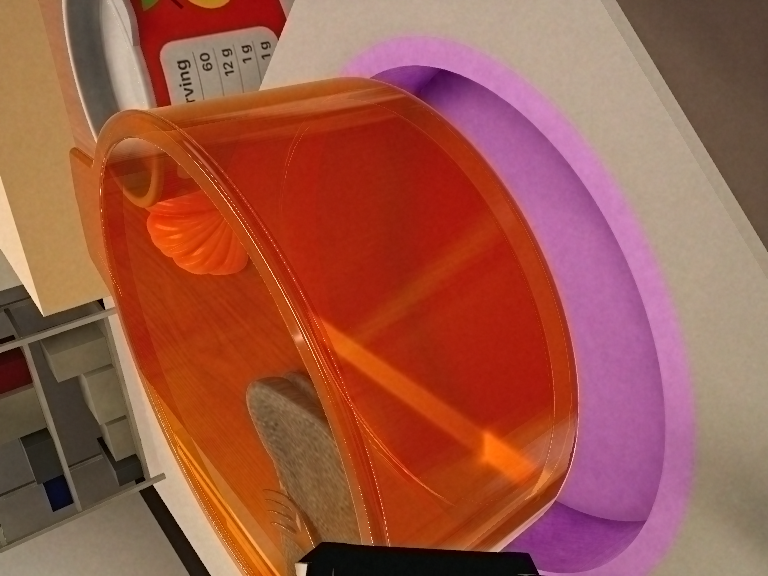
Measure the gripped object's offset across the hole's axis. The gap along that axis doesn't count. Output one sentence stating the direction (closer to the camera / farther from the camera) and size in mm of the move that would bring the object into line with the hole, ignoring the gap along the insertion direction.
Move it 7.7 mm closer to the camera.
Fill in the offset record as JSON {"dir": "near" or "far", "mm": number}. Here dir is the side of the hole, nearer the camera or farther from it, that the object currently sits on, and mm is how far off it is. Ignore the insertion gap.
{"dir": "far", "mm": 7.7}
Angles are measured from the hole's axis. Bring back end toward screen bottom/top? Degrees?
Toward screen top, 2°
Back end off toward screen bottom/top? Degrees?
Toward screen bottom, 2°
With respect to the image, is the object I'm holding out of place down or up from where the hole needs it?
up
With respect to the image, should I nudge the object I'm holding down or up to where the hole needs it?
down
